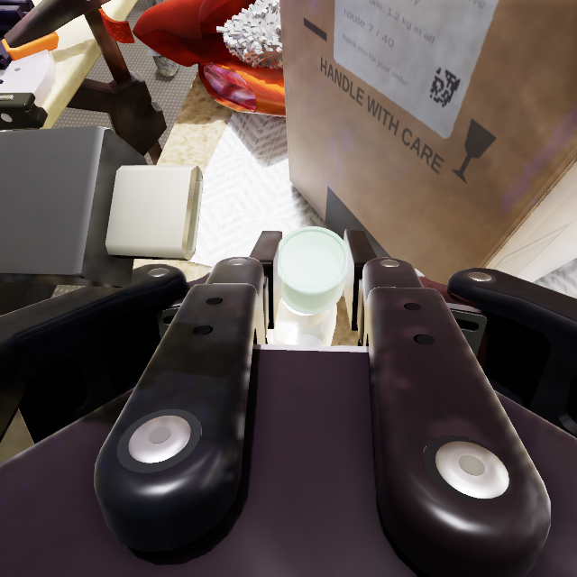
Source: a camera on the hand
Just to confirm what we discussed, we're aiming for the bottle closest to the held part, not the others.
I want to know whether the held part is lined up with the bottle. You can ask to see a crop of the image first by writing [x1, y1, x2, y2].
[260, 220, 370, 330]
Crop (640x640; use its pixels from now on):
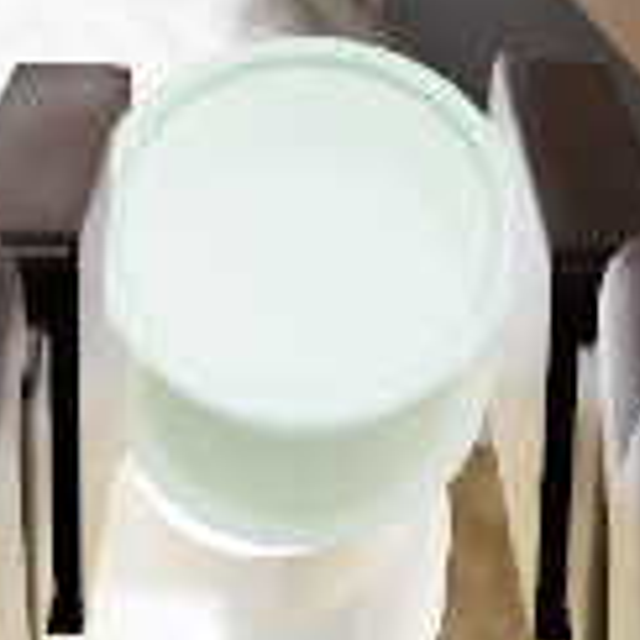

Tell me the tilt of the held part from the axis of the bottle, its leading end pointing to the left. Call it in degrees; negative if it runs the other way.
0

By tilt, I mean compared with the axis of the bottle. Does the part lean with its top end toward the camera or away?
toward

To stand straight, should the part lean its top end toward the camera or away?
away

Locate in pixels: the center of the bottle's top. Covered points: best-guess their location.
[266, 429]

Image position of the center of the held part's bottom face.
[297, 373]

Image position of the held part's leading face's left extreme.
[110, 367]

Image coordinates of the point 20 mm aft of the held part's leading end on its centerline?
[304, 224]

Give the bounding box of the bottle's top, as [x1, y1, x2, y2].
[126, 307, 407, 559]

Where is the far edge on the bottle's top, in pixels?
[270, 307]

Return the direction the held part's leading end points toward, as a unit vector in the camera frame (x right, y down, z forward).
[0.04, 0.40, 0.92]

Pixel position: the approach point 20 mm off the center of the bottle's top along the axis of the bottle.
[269, 281]

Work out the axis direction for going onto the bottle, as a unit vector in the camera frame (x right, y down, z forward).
[0.04, 0.45, 0.89]

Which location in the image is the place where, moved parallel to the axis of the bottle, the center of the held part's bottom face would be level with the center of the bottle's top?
[295, 427]
